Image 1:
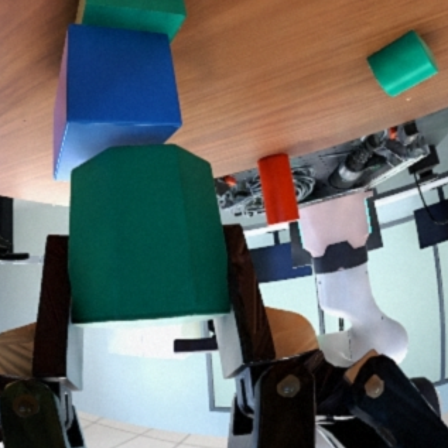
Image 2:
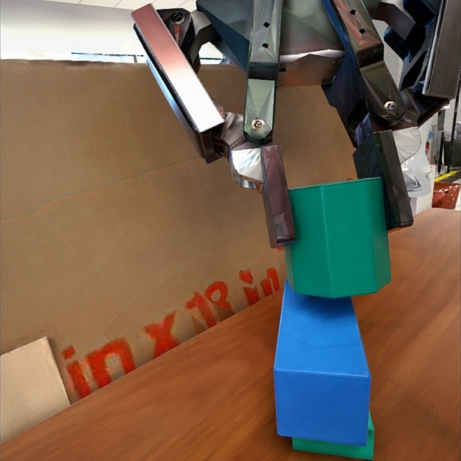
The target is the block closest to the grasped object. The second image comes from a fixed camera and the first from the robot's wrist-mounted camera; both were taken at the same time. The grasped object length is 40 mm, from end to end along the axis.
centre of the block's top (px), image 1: [104, 160]
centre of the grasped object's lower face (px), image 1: [140, 179]
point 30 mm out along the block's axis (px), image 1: [109, 257]
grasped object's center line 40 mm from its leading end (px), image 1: [151, 323]
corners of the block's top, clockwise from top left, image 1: [65, 121], [184, 125], [126, 181], [52, 181]
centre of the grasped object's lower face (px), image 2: [336, 282]
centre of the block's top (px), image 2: [317, 315]
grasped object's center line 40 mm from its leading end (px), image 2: [327, 184]
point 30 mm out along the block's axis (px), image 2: [316, 244]
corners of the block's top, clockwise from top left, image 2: [284, 278], [347, 279], [372, 377], [272, 369]
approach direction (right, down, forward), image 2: [0.10, 0.94, 0.32]
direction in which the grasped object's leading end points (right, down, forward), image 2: [0.13, 0.99, 0.09]
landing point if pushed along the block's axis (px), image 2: [336, 301]
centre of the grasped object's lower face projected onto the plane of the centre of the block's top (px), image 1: [138, 149]

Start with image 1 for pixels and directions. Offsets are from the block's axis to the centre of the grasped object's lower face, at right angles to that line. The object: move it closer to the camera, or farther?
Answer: Farther

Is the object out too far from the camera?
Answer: No

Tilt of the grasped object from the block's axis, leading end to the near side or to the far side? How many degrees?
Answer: far side, 13.5°

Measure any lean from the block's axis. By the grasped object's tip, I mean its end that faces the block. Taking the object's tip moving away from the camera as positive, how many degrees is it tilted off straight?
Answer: 13.5°

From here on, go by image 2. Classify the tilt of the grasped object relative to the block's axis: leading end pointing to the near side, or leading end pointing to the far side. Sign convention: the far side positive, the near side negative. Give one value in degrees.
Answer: -12.6
